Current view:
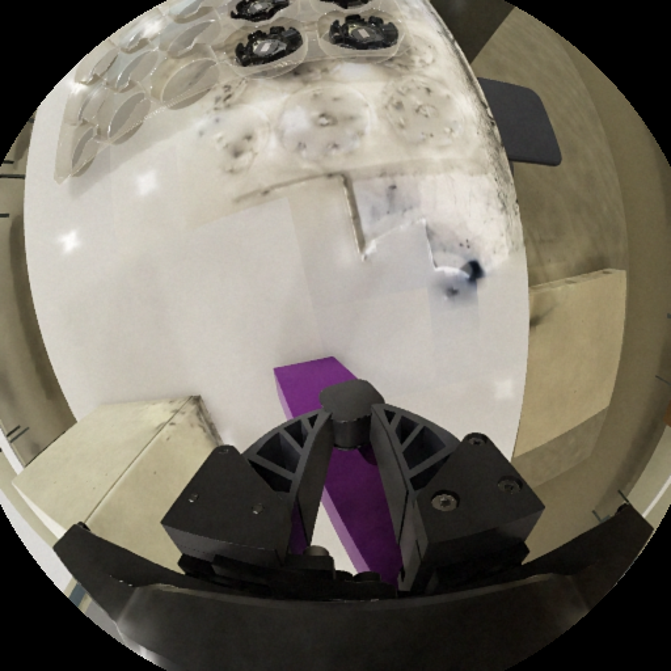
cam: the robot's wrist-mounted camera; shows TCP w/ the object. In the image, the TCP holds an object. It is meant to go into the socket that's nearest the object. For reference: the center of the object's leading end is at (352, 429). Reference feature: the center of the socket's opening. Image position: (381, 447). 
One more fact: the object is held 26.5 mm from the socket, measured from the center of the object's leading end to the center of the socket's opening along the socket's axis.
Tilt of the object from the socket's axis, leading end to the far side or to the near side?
far side
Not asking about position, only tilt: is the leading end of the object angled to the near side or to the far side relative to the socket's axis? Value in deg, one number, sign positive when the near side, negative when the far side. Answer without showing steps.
-9
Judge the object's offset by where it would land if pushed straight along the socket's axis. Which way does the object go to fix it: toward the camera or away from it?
Away from the camera, 15 mm.
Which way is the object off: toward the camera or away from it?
Toward the camera, 15 mm.
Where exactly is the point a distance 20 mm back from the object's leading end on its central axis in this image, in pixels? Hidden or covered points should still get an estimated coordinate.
(351, 399)
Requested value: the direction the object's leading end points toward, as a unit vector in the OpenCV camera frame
[0.07, 0.90, 0.44]
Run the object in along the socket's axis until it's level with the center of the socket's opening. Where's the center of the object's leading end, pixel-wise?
(353, 465)
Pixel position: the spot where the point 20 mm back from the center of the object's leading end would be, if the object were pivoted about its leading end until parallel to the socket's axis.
(350, 395)
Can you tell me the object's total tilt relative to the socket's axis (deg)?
9°
